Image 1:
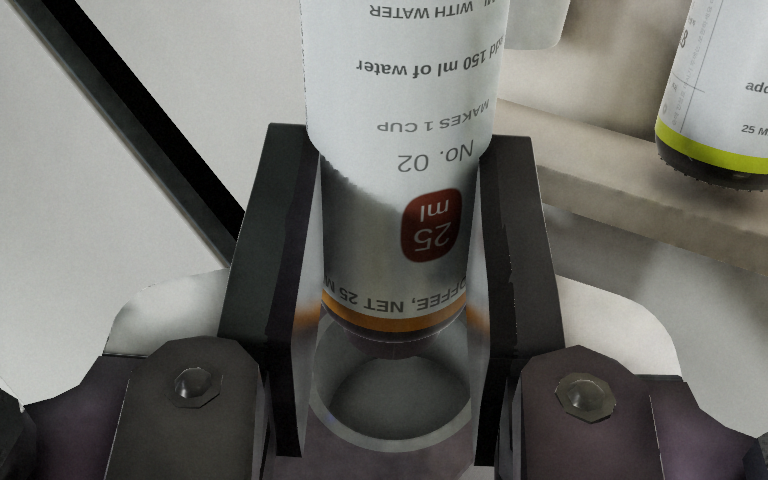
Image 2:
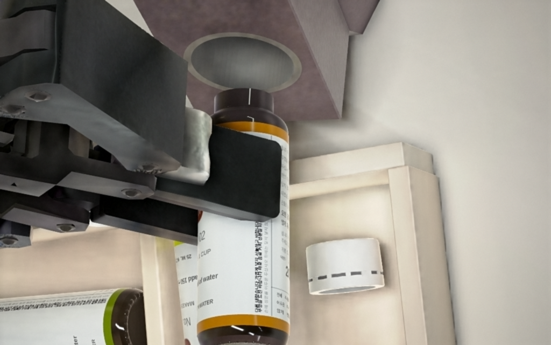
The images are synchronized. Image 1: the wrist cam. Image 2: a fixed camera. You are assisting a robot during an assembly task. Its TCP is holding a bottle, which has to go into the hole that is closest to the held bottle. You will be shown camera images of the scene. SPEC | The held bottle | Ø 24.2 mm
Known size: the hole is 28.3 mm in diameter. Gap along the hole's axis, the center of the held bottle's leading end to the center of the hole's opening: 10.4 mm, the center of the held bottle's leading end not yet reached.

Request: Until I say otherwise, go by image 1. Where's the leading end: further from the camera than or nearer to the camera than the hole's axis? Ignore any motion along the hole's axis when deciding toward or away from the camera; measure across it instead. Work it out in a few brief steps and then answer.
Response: Image 1: leading end at [391, 321], hole at [395, 362]
Image 2: leading end at [244, 98], hole at [242, 64]
Let g be the gap along the axis, d the offset away from image 1's camera, and s the offset to the right in image 1
s ≈ -0.1 mm
In image 1 it looks 6.6 mm out along the axis: 0.5 g + 0.87 d = 6.6
In image 2 it looks 9.3 mm out along the axis: 0.86 g + 0.21 d + 0.46 s = 9.3
Solving: g = 10.5 mm, d = 1.6 mm
=> Further

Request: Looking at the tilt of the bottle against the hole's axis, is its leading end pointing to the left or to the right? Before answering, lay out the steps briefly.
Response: Leading end at [391, 321]
50 mm back along its center line: [402, 39]
If it were straight, that would be at [372, 78]
The difference has a component of 34.2 px to the right
At about 8.6 px/mm, that's 34.2 / 8.6 = 4.0 mm
Its tail end leans asin(4.0 / 50) = 5° that way, so its leading end points to the left
=> Left

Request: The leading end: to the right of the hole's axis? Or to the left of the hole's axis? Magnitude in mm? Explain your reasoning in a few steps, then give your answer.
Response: Leading end at [391, 321], hole at [395, 362]
Gap along the axis ≈ 10.4 mm
Pushed straight in, it lands at [394, 354]
Its miss has a component of 0.5 px to the left
Scale that way ≈ 5.8 px/mm
Offset = 0.5 / 5.8 = 0.1 mm
=> 0.1 mm left

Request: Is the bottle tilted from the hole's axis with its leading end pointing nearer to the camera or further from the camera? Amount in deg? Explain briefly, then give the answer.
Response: If it were straight, the bottle would be seen about 33° from end-on
It's seen about 42° from end-on
Its tail end leans 42 - 33 = 9° further from the camera, so its leading end points nearer to the camera
=> 9 deg nearer
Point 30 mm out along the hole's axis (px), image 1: [387, 255]
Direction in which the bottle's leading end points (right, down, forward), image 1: [-0.02, 0.75, 0.66]
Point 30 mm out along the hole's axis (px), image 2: [230, 161]
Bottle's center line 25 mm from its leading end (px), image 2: [243, 186]
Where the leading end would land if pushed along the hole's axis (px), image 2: [247, 65]

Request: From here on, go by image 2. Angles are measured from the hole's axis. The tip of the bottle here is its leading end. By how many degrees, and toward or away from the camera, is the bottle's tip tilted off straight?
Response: 8 degrees, toward the camera.

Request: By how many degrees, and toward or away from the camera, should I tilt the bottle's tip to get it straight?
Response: 8 degrees, away from the camera.
